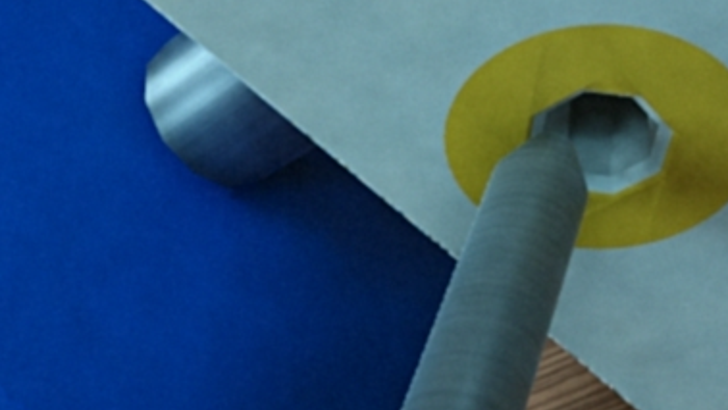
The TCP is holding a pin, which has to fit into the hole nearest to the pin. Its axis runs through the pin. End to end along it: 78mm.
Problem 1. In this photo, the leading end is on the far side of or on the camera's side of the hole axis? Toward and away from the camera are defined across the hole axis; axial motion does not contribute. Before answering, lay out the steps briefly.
Leading end at x=552, y=148, hole at x=597, y=148
Gap along the axis ≈ 1.1 mm
Pushed straight in, it lands at x=553, y=139
Its miss has a component of 7.8 px towards the camera
Scale that way ≈ 8.66 px/mm
Offset = 7.8 / 8.66 = 0.9 mm
Final answer: camera's side
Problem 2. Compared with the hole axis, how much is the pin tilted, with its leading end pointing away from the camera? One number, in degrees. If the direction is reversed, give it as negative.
3
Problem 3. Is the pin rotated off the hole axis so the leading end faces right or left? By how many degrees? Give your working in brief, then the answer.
Leading end at x=552, y=148
20 mm back along its center line: x=492, y=327
If it were straight, that would be at x=543, y=342
The difference has a component of 51.3 px left
At about 13.86 px/mm, that's 51.3 / 13.86 = 3.7 mm
Its tail end leans asin(3.7 / 20) = 11° that way, so its leading end points right
Final answer: 11° right
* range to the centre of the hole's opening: 10.0 cm
